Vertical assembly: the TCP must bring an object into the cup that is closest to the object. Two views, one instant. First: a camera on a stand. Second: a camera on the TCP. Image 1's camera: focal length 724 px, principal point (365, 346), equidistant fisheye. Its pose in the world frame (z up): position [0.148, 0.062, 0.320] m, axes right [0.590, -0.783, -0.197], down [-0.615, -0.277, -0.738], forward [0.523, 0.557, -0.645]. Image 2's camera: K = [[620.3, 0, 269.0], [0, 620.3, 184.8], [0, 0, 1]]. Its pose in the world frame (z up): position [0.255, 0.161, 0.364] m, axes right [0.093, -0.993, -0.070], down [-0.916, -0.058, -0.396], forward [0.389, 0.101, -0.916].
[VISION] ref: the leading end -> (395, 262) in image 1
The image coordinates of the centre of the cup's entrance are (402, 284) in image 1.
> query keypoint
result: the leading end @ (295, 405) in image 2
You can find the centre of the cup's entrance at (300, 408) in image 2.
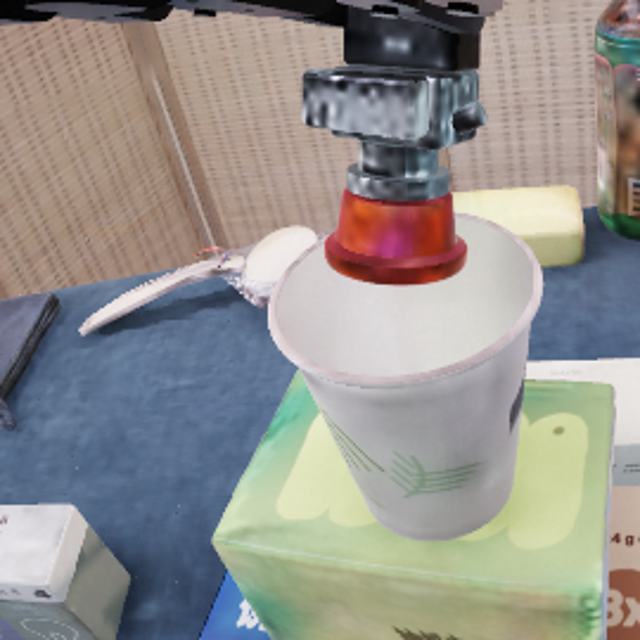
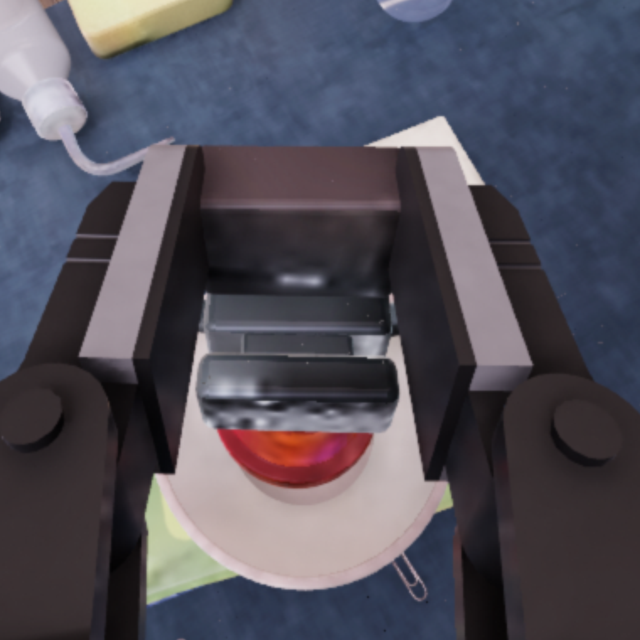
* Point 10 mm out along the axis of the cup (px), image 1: (396, 254)
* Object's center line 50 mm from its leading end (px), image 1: (401, 69)
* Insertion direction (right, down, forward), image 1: [0.20, 0.74, 0.64]
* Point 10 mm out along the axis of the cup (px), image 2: (299, 405)
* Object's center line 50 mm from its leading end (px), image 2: (297, 285)
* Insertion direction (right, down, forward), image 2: [0.07, 0.40, 0.92]
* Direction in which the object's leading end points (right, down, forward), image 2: [0.02, 0.67, 0.74]
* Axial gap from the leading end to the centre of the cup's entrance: 7.0 mm
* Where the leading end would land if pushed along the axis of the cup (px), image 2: (295, 407)
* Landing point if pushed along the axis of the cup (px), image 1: (400, 283)
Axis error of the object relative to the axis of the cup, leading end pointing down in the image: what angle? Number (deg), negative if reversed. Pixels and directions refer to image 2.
19
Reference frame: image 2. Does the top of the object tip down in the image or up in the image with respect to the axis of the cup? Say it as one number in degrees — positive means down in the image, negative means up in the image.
-19
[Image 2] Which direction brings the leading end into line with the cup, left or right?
Right
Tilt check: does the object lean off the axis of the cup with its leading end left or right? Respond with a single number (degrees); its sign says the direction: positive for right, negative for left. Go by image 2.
-3
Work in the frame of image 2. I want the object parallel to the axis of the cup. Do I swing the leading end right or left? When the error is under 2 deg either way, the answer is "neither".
Right
